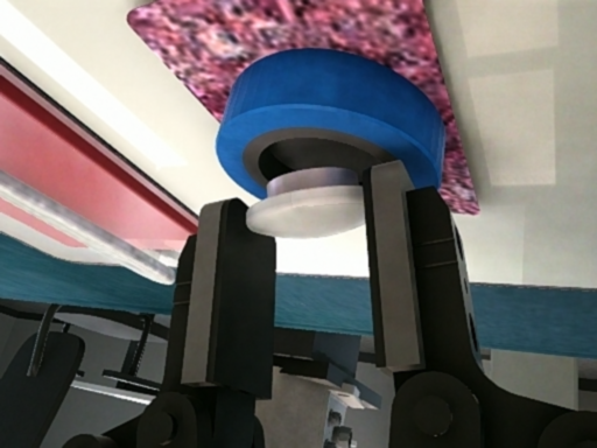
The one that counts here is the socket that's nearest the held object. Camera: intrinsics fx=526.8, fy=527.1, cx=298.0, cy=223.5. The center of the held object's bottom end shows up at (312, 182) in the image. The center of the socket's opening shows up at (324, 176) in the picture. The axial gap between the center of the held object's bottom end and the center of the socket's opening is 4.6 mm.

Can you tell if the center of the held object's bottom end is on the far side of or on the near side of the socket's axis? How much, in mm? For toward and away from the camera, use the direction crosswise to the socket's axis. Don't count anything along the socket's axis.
Near side, 4.9 mm

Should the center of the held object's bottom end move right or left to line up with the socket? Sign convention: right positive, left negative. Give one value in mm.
2.4
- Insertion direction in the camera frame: [0.20, -0.90, 0.38]
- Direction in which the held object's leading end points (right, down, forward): [-0.12, -0.97, 0.20]
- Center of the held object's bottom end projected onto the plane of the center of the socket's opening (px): (316, 163)

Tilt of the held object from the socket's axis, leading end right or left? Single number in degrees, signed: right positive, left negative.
-19

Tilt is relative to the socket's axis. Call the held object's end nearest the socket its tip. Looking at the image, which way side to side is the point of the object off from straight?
Left

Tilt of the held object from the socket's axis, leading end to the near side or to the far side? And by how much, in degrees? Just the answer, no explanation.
Near side, 11°

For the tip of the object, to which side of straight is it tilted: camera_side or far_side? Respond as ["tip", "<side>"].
["tip", "camera_side"]
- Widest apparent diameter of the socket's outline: 137 px
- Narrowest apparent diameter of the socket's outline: 65 px
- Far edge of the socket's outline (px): (318, 204)
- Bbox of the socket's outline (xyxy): [258, 137, 392, 206]
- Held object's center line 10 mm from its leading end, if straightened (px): (302, 225)
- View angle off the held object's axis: 74°
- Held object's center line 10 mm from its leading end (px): (318, 228)
